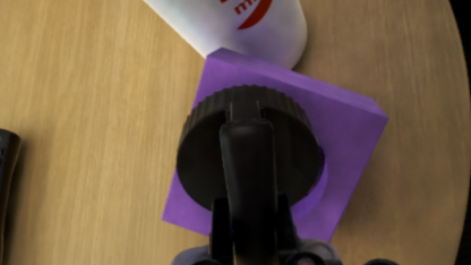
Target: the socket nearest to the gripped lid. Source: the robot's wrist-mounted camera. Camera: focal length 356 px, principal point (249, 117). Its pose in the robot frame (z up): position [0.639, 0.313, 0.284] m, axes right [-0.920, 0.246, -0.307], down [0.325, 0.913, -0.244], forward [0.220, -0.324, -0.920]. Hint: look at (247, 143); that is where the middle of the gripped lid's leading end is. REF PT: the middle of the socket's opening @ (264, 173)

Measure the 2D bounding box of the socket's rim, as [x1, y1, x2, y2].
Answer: [204, 114, 327, 226]
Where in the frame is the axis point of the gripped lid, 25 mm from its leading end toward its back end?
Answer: (249, 174)
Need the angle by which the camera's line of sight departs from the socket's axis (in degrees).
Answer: 26
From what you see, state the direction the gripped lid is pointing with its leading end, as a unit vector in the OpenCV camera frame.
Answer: [-0.04, -0.52, 0.85]
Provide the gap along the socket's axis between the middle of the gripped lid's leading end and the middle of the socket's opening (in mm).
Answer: 11.2
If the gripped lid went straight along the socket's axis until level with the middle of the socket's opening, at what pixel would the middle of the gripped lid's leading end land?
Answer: (249, 135)
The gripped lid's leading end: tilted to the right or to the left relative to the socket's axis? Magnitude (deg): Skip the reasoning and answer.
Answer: 12 degrees left
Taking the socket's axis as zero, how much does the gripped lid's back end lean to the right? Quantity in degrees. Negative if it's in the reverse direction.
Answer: +12
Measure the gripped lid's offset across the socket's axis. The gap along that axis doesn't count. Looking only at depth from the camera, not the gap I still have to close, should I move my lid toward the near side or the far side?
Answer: Toward the far side.
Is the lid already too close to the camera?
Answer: Yes
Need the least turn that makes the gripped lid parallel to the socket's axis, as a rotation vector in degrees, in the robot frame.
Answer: [17, 3, -2]
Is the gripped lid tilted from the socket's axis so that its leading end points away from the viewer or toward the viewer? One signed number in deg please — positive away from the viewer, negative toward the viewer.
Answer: -12
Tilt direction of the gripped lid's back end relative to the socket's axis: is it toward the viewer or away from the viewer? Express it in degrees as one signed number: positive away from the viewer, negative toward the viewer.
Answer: +12
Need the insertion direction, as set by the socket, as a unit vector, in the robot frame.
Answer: [0.00, -0.55, -0.84]
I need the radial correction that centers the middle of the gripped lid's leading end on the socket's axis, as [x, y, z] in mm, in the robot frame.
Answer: [0.6, 19.6, -12.9]
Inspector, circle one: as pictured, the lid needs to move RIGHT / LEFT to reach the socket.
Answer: Right
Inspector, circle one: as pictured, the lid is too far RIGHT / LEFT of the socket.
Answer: Left
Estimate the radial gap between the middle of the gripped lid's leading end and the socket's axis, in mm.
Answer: 23.5
